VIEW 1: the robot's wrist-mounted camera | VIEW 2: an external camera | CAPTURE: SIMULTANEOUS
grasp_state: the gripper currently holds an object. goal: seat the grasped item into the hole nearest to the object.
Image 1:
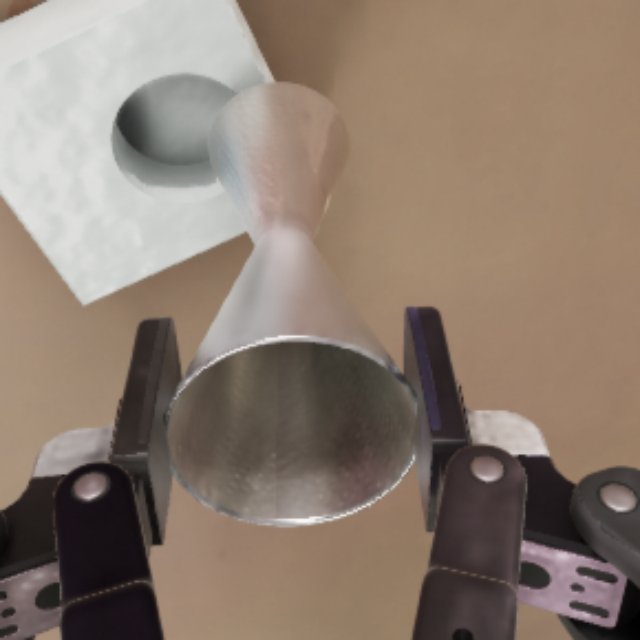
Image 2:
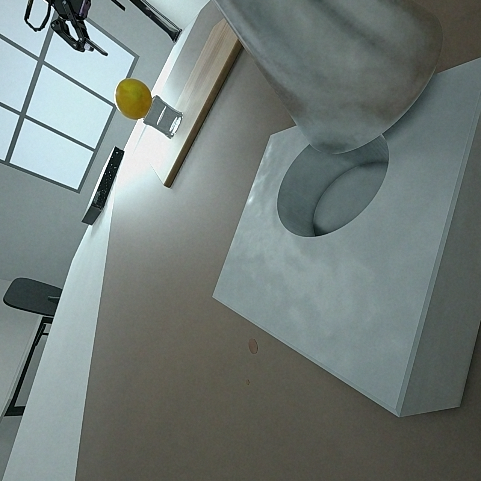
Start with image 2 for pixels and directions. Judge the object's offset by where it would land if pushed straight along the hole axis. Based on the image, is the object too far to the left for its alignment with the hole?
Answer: No
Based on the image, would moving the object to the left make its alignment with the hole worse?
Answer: No
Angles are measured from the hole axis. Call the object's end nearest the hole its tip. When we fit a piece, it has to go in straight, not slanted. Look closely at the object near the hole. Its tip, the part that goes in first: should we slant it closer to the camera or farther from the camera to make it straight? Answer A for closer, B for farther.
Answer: A
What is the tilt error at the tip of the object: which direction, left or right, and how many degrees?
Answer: Right, 6.1°
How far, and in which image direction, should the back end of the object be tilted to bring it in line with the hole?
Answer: 6.1° to the right
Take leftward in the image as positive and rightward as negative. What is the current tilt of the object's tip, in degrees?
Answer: -6.1°
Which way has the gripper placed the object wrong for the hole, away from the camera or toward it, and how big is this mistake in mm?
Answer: Away from the camera, 10.2 mm.
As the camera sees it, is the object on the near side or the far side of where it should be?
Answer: the far side
